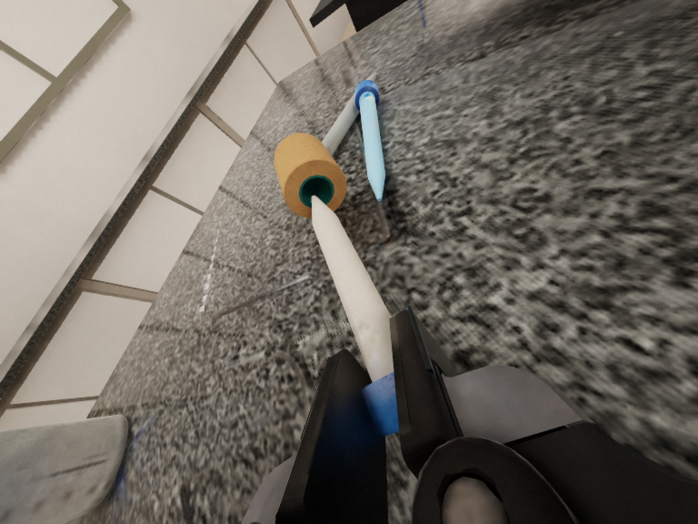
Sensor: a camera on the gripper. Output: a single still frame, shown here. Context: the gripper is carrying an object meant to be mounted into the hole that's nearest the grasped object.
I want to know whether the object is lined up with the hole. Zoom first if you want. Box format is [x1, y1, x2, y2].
[280, 140, 380, 240]
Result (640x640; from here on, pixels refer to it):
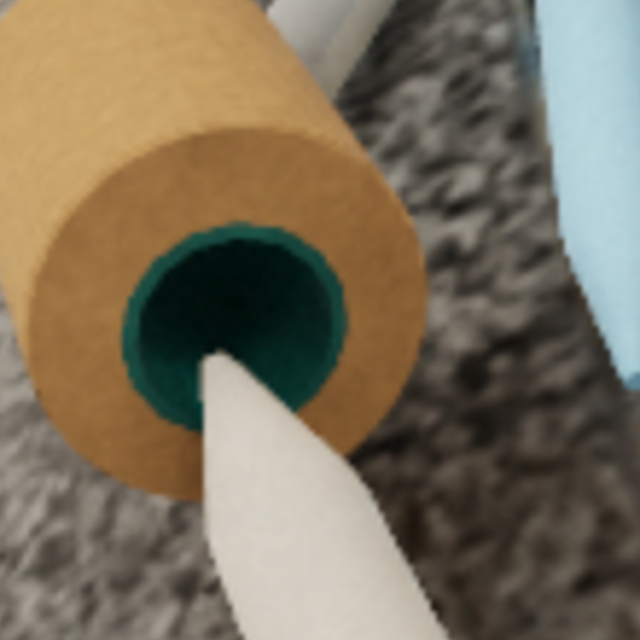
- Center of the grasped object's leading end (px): [218, 367]
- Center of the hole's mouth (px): [237, 335]
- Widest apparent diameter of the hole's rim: 200 px
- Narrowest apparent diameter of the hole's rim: 176 px
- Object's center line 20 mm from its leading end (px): [282, 507]
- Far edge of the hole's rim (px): [273, 412]
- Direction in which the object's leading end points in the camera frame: [-0.35, -0.74, 0.57]
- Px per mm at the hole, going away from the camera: 9.9
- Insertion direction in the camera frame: [-0.36, -0.73, 0.58]
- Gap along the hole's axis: 2.9 mm
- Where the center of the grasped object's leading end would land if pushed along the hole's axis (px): [210, 349]
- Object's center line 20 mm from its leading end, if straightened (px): [282, 505]
